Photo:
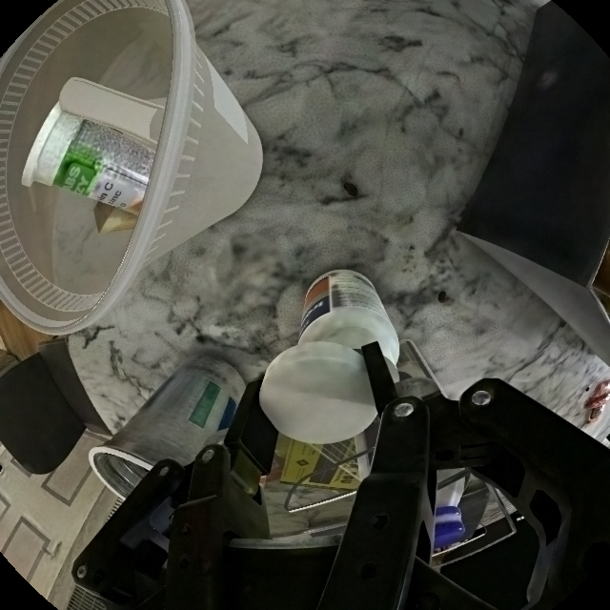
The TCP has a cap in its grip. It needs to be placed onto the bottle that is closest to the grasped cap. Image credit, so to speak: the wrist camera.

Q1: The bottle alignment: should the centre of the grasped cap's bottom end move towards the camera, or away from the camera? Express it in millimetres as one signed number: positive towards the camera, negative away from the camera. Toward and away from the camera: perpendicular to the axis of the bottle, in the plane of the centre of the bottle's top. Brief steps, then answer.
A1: Leading end at (320, 389), bottle at (353, 388)
Gap along the axis ≈ 3.0 mm
Pushed straight on, it lands at (320, 384)
Its miss has a component of 5.9 px towards the camera
Scale that way ≈ 1.77 px/mm
Offset = 5.9 / 1.77 = 3.3 mm
Answer: -3.3
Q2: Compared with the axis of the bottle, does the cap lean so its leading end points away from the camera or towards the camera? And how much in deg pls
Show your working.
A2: If it were straight, the cap would be seen about 41° from end-on
It's seen about 40° from end-on
Its back end leans 41 - 40 = 1° towards the camera, so its leading end points away from the camera
Answer: Away, 1°
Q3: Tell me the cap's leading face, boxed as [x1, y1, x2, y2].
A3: [264, 340, 376, 427]
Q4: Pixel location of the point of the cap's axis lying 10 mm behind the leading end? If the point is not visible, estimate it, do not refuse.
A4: (319, 406)
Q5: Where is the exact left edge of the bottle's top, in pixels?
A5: (305, 391)
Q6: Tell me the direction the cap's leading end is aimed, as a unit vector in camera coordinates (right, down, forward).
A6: [0.07, -0.38, 0.92]
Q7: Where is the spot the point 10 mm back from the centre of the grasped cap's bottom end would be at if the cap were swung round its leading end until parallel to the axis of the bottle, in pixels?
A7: (319, 406)
